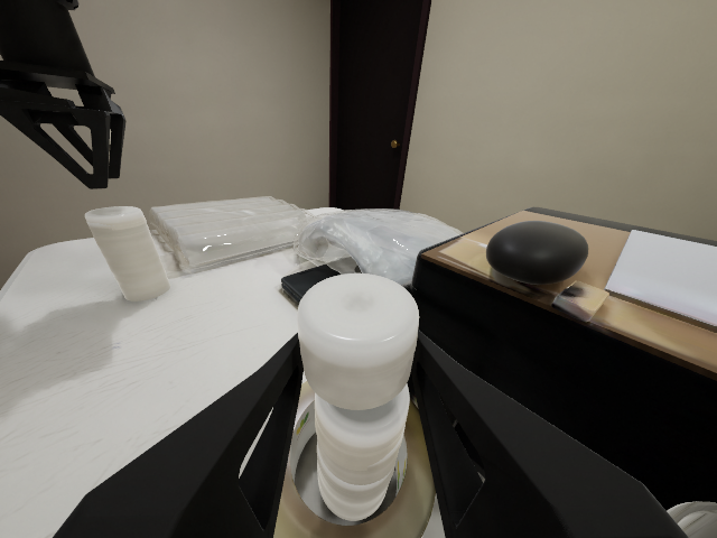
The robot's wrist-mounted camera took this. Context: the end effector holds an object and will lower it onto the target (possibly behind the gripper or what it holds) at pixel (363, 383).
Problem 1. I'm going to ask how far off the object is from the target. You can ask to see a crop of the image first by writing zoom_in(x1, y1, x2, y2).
zoom_in(240, 250, 490, 500)
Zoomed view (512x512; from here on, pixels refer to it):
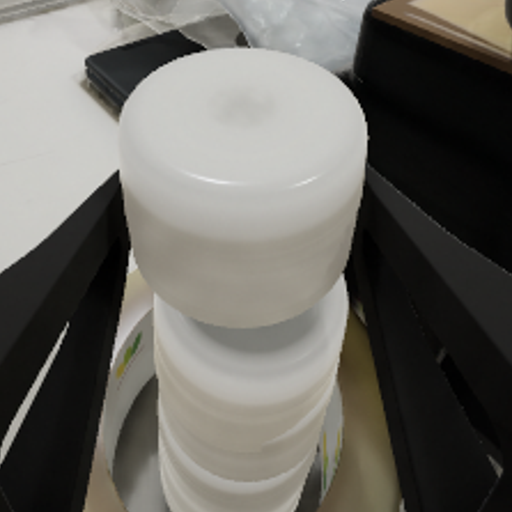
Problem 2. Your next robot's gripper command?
Swing the object's rear end 3° right, pivoting on its lower end. Move the object 4.6 mm right. Then guide it straight on.
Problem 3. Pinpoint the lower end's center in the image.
[241, 216]
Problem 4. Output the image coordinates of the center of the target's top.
[252, 274]
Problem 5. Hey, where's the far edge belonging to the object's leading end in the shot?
[250, 142]
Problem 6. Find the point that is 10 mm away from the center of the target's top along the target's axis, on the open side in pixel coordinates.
[255, 249]
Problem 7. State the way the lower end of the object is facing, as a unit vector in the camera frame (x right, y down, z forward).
[-0.01, 0.87, 0.49]
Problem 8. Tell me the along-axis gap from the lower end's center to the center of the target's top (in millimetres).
22.3 mm
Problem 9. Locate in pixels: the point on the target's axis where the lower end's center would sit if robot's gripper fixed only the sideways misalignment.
[260, 216]
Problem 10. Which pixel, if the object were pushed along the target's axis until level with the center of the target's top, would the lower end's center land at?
[235, 273]
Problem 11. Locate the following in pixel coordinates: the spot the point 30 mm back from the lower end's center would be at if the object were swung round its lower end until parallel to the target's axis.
[250, 119]
